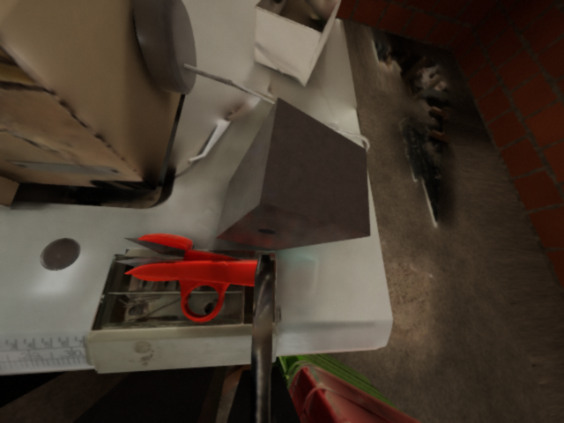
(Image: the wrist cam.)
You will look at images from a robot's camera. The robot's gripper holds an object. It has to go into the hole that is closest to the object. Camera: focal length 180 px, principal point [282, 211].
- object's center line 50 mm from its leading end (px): [261, 364]
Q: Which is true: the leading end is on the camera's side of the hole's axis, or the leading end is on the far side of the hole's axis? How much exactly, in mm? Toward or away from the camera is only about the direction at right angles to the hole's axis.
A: Can't tell exactly from this view: somewhere between 2.0 mm to the camera's side and 9.0 mm to the far side. A closer look or another angle would help.
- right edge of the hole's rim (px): [276, 233]
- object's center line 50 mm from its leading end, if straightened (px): [248, 363]
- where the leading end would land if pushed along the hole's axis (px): [267, 232]
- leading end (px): [264, 255]
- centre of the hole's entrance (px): [267, 231]
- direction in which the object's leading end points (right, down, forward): [-0.01, -0.94, 0.34]
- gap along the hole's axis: 13.2 mm
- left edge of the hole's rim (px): [257, 230]
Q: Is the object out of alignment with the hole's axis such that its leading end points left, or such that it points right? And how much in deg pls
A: left, 7°
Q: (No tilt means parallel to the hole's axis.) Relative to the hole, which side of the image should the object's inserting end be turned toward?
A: Right
